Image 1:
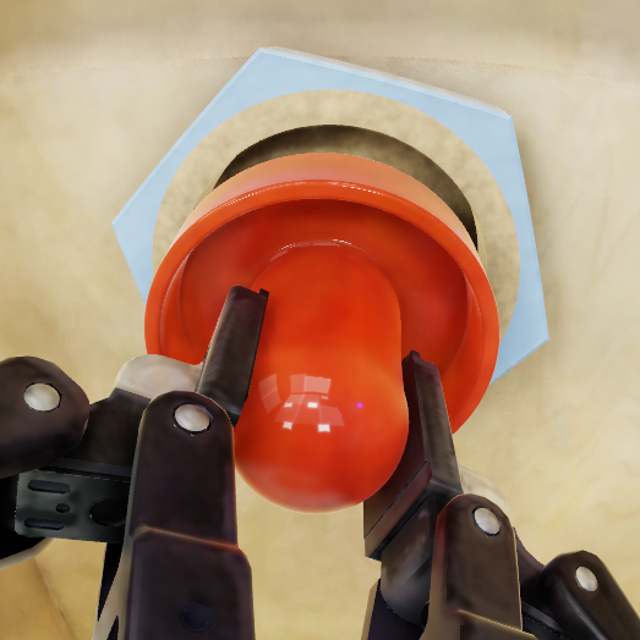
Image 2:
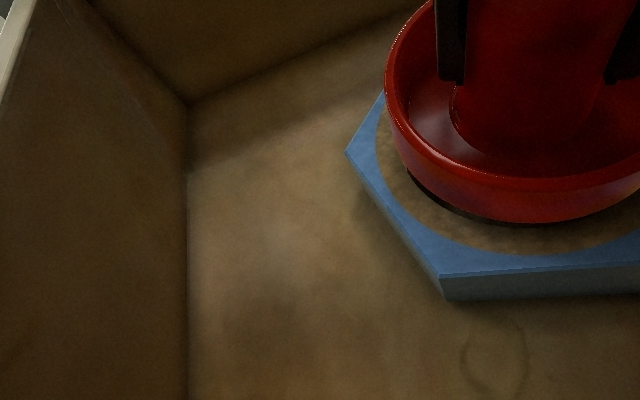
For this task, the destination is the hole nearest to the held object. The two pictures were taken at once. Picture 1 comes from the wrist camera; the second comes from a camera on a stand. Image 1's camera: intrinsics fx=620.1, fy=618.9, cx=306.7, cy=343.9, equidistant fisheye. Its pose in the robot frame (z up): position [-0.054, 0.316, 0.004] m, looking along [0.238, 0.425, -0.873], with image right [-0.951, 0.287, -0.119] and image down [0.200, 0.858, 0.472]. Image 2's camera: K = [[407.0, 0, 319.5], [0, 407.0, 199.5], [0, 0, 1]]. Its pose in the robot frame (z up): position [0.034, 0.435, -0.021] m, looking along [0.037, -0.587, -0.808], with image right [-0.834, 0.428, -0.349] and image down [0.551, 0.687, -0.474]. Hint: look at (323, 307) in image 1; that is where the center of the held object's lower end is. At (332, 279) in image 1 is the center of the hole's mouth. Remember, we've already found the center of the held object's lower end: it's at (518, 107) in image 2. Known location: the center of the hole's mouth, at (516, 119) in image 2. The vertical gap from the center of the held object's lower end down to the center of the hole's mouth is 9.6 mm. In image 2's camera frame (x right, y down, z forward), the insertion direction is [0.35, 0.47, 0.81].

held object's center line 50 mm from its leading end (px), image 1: (312, 458)
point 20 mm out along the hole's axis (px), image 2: (519, 74)
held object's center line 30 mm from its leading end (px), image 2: (537, 27)
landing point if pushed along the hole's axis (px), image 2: (517, 128)
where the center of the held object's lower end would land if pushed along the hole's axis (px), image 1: (327, 291)

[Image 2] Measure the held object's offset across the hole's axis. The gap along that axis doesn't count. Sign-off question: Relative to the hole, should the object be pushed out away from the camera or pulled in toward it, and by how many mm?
Out away from the camera, 3 mm

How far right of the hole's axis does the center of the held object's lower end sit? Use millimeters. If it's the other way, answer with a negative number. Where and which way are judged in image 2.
0

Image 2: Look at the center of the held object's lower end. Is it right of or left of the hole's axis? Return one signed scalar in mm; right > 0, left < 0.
0

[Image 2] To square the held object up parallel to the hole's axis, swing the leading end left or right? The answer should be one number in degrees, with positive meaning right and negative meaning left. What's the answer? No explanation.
+5

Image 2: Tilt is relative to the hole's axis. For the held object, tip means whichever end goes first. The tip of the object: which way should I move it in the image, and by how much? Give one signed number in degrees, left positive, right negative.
-5°

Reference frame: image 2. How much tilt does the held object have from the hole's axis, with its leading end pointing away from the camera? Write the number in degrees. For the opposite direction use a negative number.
+3
